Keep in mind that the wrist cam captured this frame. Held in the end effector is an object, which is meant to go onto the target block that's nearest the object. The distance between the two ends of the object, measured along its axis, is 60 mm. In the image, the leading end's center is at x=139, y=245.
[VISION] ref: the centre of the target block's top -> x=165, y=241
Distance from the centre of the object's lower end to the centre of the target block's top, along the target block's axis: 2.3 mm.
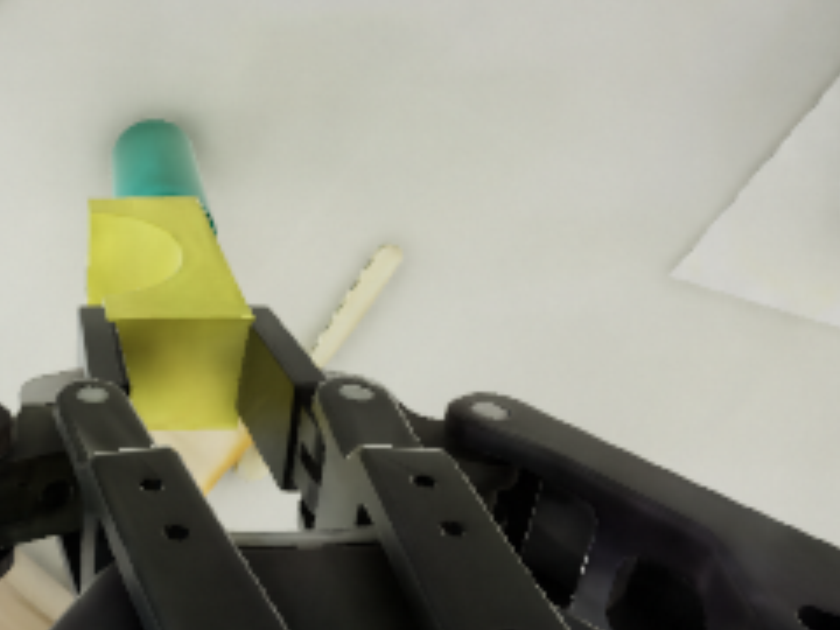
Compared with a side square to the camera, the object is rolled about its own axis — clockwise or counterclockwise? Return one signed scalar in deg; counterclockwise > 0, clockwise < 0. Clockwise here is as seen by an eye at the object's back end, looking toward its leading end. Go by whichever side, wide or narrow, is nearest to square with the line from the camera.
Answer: -17

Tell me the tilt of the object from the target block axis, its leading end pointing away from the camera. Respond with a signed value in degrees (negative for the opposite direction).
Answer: +1

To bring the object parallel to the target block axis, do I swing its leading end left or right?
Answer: right

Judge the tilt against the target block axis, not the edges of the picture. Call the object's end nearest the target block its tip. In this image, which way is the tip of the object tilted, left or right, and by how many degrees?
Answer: Left, 4 degrees
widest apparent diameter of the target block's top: 104 px
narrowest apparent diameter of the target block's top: 89 px
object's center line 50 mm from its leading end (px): x=167, y=349
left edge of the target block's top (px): x=114, y=249
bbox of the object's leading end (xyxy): [85, 196, 197, 292]
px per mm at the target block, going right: 3.7
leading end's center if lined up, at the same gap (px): x=166, y=245
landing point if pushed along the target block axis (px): x=138, y=241
